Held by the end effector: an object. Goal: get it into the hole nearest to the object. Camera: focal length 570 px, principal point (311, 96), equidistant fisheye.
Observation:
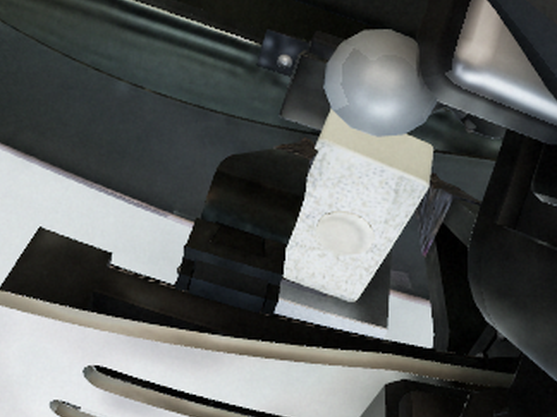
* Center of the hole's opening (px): (289, 265)
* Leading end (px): (318, 269)
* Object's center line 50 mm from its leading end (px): (357, 182)
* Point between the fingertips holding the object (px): (365, 165)
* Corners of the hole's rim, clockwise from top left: (250, 234), (339, 261), (332, 299), (234, 269)
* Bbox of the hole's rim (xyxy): [234, 234, 339, 299]
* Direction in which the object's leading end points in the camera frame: [-0.26, 0.80, 0.55]
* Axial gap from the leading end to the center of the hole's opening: 4.0 mm
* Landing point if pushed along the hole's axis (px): (316, 276)

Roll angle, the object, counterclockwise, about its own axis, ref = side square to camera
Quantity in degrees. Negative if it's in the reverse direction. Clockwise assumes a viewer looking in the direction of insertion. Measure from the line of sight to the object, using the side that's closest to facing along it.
5

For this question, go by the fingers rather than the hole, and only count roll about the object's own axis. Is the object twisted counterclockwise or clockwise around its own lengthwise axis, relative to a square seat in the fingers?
Clockwise

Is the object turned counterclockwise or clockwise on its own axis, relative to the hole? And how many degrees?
Clockwise, 3°

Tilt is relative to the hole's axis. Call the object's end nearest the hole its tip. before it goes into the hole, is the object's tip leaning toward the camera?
no

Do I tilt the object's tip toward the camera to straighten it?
Yes.
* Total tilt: 12°
